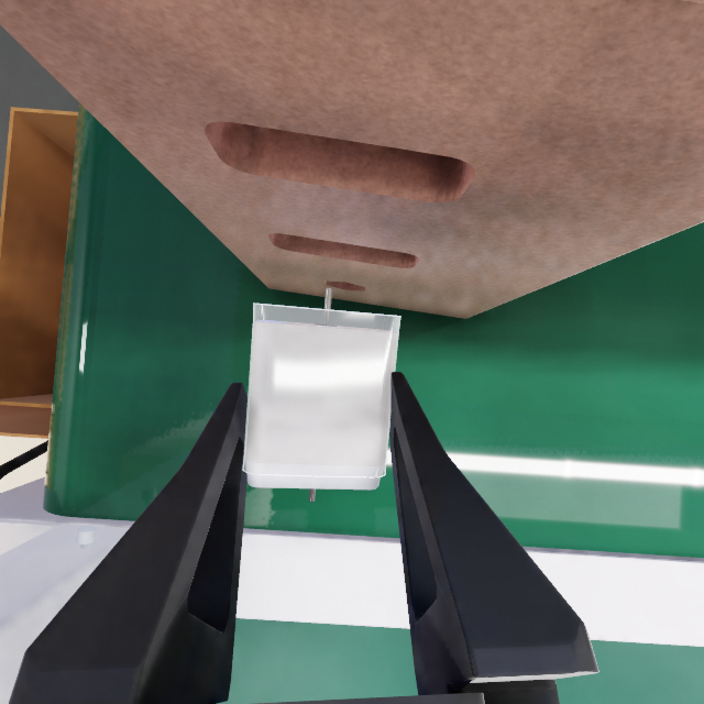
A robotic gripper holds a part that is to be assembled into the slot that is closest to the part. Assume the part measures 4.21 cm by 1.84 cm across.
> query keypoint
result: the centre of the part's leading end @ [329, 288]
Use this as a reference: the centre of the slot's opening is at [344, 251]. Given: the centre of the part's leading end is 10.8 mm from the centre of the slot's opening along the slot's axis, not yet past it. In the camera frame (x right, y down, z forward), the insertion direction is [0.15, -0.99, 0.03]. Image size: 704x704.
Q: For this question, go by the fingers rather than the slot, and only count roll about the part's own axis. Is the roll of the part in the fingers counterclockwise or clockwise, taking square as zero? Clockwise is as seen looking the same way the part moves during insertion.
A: clockwise

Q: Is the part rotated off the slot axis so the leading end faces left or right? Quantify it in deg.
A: left, 4°

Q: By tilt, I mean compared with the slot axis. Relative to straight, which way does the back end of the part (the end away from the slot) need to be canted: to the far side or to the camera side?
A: Camera side

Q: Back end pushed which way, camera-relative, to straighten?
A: Toward the camera.

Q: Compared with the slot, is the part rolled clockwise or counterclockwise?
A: clockwise

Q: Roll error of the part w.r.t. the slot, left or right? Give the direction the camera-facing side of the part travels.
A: right

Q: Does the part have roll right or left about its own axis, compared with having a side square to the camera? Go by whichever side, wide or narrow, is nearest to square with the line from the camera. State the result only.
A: right
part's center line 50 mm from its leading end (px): [315, 456]
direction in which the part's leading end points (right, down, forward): [0.09, -0.99, -0.08]
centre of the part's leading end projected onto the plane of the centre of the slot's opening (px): [334, 251]
